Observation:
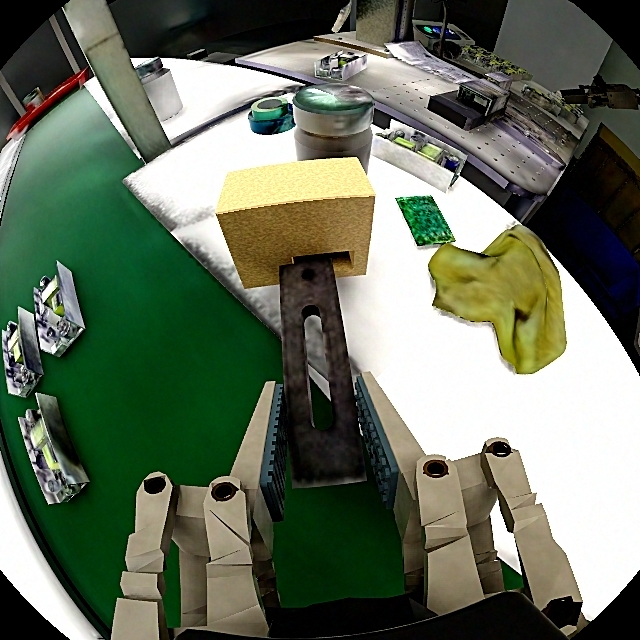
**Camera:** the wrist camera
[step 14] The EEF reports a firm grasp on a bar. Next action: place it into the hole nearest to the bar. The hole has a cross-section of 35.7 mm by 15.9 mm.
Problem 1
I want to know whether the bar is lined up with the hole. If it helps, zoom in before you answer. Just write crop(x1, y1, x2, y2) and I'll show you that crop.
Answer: crop(140, 160, 440, 460)
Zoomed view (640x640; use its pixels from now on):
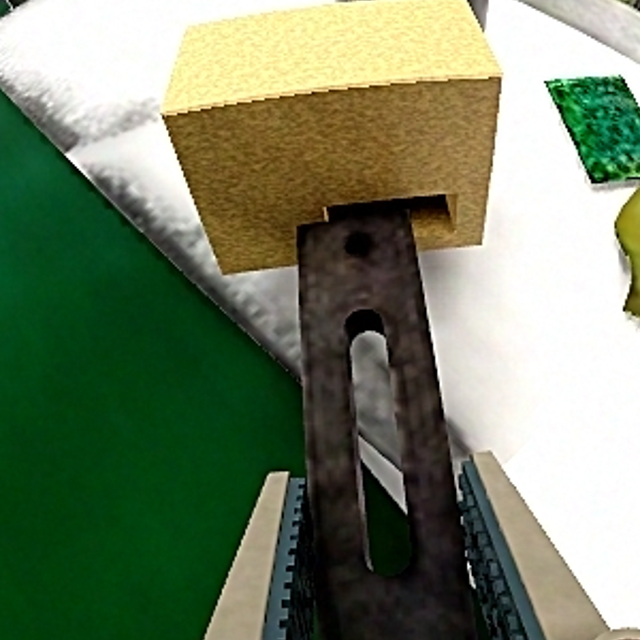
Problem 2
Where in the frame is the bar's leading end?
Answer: (355, 229)
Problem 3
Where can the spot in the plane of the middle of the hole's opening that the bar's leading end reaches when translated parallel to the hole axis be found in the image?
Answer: (354, 224)
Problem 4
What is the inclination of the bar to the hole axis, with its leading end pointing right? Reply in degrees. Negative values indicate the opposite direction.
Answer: 1
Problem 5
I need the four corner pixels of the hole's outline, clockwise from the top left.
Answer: (323, 207), (457, 192), (454, 232), (329, 246)
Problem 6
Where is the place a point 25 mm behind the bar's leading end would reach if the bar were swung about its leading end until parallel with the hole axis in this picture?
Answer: (363, 303)
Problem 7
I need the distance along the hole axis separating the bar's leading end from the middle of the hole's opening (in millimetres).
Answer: 1.6
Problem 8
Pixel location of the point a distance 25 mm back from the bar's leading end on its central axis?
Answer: (363, 305)
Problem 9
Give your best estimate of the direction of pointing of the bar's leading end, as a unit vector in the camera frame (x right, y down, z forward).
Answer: [-0.10, -0.86, 0.50]
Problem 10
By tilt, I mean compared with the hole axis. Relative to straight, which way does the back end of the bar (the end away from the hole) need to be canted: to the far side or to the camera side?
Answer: Camera side
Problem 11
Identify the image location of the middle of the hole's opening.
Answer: (391, 220)
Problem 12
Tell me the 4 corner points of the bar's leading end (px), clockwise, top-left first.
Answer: (296, 225), (408, 208), (411, 232), (304, 249)
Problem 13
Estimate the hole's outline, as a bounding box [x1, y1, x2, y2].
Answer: [323, 192, 457, 246]
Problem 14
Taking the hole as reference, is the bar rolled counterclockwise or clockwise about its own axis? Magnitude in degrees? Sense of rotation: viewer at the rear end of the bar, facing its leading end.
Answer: 4° counterclockwise
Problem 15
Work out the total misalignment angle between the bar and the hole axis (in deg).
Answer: 2
